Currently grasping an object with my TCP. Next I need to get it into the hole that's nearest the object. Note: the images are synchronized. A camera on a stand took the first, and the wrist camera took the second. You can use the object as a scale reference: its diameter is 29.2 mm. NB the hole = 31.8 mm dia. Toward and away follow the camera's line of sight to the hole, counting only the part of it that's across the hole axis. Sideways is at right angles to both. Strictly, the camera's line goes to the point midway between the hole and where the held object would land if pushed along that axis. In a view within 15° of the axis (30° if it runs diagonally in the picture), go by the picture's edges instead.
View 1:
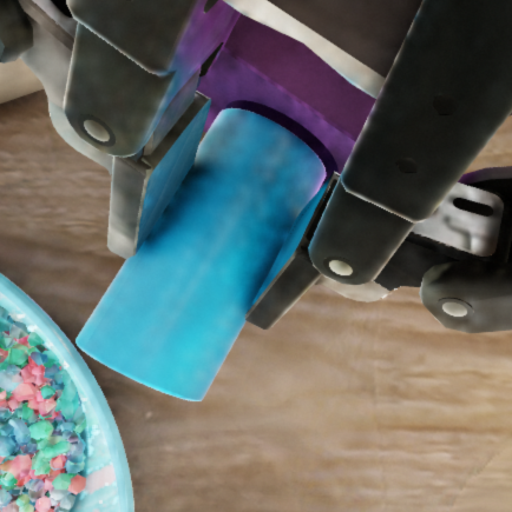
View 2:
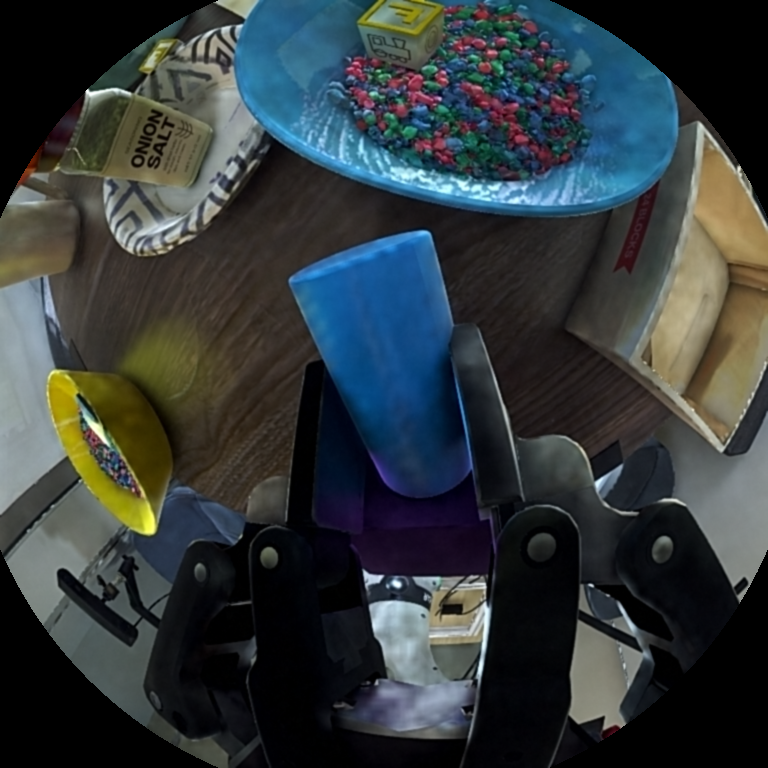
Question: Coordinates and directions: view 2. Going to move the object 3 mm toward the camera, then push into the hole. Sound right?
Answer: No. That move goes the wrong way. Tilt the object's rear end 3 deg toward the camera, pivoting on its leading end. Shift the object 3 mm away from the camera. Then push it straight in.
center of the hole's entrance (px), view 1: [281, 145]
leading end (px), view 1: [273, 146]
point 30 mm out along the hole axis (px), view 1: [218, 246]
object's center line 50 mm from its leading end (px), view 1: [164, 330]
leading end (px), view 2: [426, 457]
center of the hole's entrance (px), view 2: [423, 456]
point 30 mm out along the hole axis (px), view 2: [399, 380]
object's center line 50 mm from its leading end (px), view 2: [372, 295]
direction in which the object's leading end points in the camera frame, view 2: [0.30, 0.80, 0.52]
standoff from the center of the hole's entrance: 2 mm
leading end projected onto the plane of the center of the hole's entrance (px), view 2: [428, 462]
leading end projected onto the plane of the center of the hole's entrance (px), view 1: [278, 138]
